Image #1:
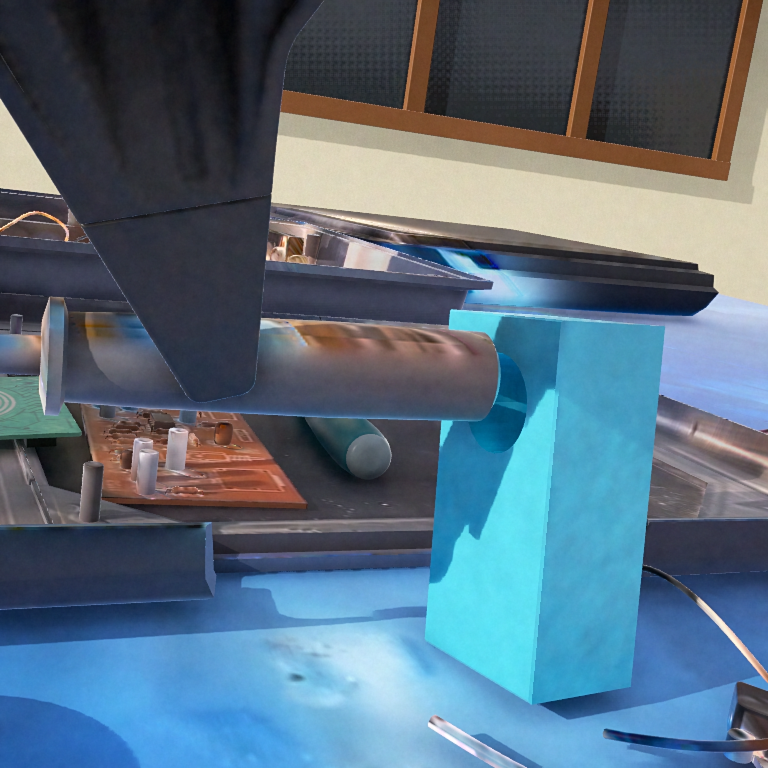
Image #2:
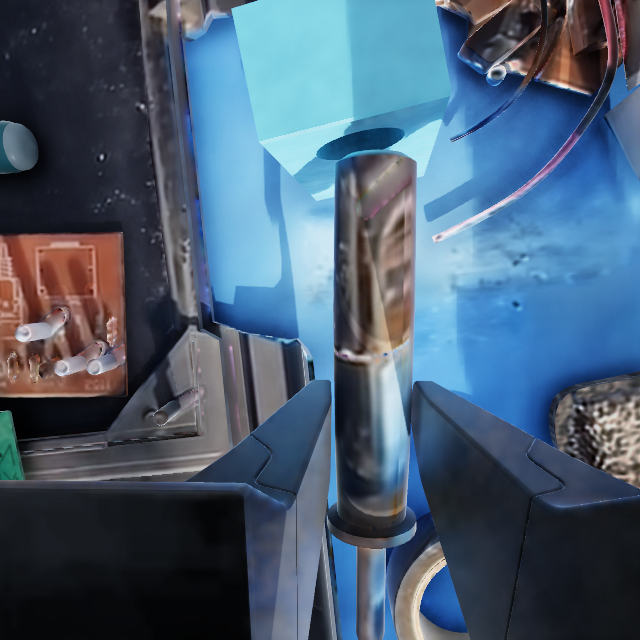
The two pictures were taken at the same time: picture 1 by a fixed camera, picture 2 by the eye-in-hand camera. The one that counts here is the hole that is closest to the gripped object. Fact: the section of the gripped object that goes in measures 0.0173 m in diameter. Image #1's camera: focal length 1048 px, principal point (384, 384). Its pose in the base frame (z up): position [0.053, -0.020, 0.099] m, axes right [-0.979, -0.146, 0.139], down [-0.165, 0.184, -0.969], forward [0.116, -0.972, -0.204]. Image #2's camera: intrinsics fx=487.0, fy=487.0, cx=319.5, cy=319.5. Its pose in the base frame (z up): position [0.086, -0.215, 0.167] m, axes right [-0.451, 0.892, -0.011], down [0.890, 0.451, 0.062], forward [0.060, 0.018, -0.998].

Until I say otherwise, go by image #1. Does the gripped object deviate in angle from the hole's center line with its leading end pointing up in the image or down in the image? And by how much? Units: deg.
down, 1°
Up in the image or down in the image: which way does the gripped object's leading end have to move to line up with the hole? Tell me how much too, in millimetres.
down, 5.0 mm
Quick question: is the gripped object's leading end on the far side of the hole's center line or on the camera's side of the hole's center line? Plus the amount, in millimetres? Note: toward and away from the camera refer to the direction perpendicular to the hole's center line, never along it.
camera's side, 3.3 mm
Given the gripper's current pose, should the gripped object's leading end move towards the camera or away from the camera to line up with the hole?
away
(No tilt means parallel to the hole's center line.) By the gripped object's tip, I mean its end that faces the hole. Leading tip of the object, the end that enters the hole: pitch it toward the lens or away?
Away
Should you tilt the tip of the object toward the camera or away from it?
away
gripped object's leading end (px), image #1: (486, 376)
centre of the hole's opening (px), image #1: (495, 402)
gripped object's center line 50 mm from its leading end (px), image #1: (227, 364)
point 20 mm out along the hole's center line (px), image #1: (409, 402)
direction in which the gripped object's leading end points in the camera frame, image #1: [0.94, 0.04, 0.33]
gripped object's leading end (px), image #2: (375, 157)
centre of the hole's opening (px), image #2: (360, 145)
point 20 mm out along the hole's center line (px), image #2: (377, 234)
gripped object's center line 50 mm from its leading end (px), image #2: (372, 391)
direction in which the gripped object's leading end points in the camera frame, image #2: [0.00, -1.00, -0.09]
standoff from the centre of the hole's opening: 4.7 mm
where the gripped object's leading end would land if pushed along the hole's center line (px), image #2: (371, 135)
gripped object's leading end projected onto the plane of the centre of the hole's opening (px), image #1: (505, 377)
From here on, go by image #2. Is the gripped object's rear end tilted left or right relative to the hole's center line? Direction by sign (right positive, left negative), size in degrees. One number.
-12
